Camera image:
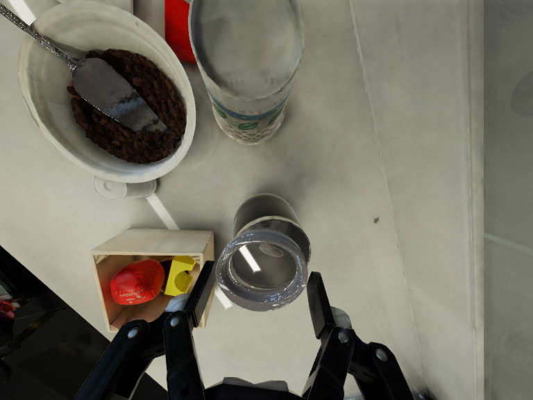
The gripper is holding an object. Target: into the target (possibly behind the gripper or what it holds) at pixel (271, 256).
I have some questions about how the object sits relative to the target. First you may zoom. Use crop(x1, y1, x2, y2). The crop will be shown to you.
crop(150, 190, 320, 360)
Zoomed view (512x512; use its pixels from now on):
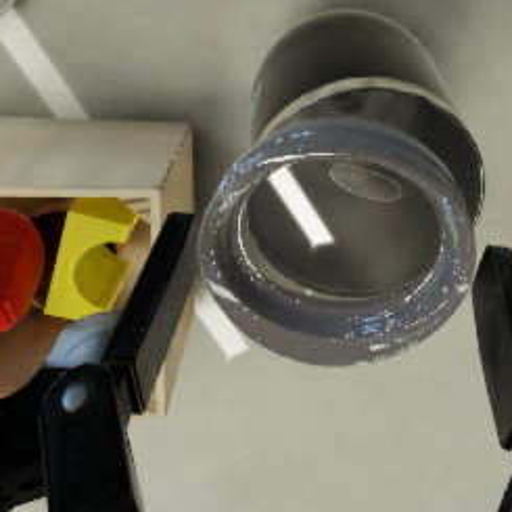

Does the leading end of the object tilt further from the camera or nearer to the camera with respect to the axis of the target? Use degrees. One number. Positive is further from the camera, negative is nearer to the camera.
-6

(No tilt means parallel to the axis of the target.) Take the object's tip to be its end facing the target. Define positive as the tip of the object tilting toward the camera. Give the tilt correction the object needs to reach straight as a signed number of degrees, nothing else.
-6

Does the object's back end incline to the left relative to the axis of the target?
yes

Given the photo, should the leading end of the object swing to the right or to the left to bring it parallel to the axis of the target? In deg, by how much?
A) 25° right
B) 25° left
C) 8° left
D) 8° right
C

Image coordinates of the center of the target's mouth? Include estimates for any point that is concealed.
(367, 199)

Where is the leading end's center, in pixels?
(339, 218)

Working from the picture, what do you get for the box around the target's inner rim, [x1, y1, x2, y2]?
[250, 90, 480, 293]

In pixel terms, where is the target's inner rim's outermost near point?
(351, 91)

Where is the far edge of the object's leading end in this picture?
(355, 303)

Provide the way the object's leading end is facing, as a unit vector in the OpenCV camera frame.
[0.03, -0.38, 0.92]

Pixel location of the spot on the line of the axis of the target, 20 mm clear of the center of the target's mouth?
(376, 243)

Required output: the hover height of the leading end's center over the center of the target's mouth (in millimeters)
8.5

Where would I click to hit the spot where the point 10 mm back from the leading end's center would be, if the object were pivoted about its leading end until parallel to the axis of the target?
(341, 242)

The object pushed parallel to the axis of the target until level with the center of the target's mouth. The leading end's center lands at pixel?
(337, 201)
